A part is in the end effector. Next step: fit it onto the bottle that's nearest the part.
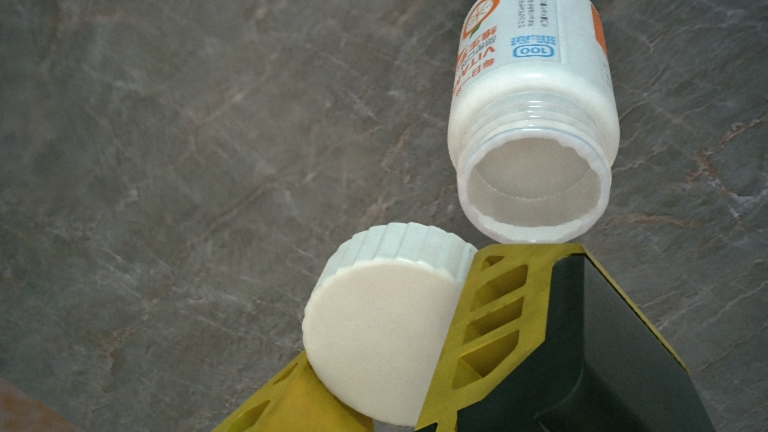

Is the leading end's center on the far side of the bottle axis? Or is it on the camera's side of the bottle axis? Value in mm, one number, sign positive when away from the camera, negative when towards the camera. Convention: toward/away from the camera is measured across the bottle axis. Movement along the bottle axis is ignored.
8

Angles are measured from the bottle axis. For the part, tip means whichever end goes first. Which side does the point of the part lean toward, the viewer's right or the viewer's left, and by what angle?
The viewer's right, 4°

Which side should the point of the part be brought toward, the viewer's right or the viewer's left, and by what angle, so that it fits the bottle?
The viewer's left, 4°

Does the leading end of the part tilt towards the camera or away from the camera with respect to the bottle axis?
Away

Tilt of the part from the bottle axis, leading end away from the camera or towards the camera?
Away

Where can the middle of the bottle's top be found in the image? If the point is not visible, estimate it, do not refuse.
[532, 192]

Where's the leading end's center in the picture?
[412, 307]

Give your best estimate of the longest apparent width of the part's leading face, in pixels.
194 px

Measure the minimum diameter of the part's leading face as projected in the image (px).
158 px

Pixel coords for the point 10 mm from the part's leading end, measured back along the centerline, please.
[404, 334]

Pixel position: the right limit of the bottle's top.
[610, 197]

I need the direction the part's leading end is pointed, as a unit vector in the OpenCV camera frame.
[0.21, -0.45, 0.87]

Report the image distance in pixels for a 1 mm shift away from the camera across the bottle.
3.3

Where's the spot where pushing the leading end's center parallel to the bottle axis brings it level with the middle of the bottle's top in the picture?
[427, 210]

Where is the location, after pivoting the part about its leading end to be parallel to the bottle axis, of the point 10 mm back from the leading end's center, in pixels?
[407, 342]
